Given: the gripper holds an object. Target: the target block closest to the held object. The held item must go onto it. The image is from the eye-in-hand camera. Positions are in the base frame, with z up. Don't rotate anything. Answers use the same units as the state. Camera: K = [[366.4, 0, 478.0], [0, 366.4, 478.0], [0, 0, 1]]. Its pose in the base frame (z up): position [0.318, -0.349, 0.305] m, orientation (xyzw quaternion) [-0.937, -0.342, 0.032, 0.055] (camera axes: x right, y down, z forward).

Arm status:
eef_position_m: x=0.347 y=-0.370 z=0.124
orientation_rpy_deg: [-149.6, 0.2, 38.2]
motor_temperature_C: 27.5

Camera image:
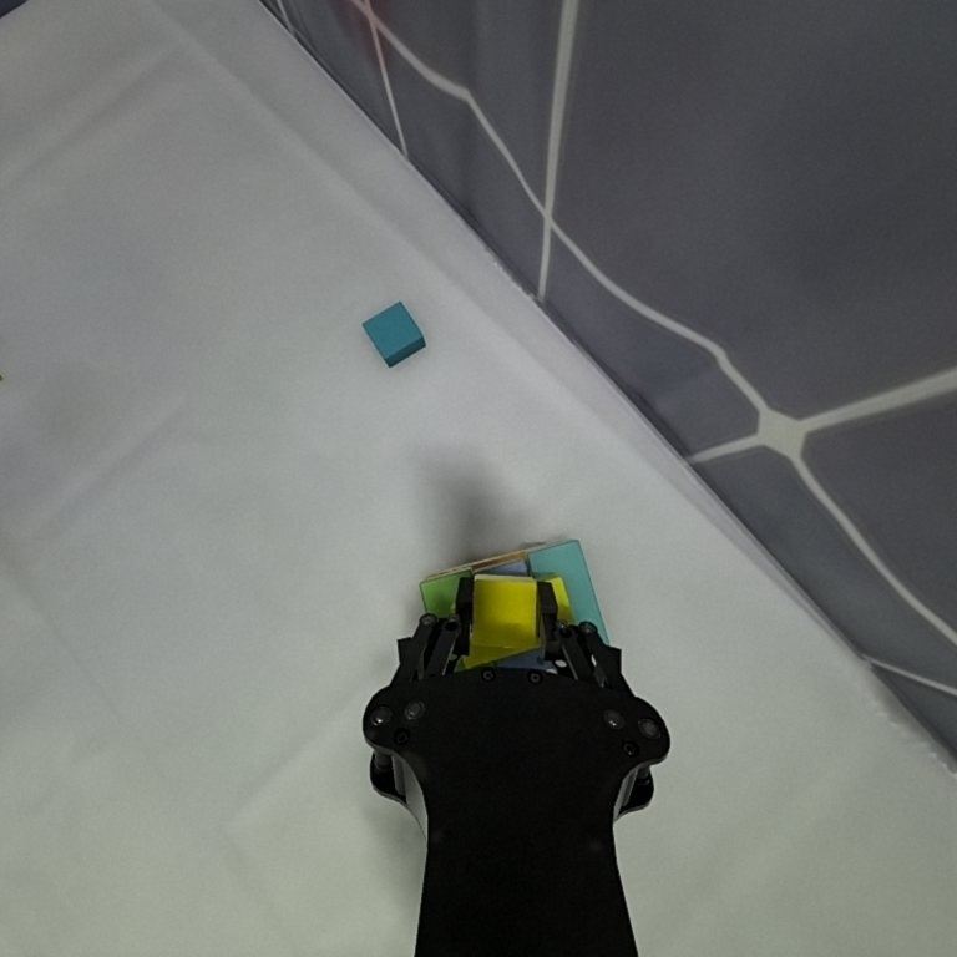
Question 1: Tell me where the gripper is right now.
x=0.347 y=-0.370 z=0.124
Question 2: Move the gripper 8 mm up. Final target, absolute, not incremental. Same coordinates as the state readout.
x=0.347 y=-0.370 z=0.132
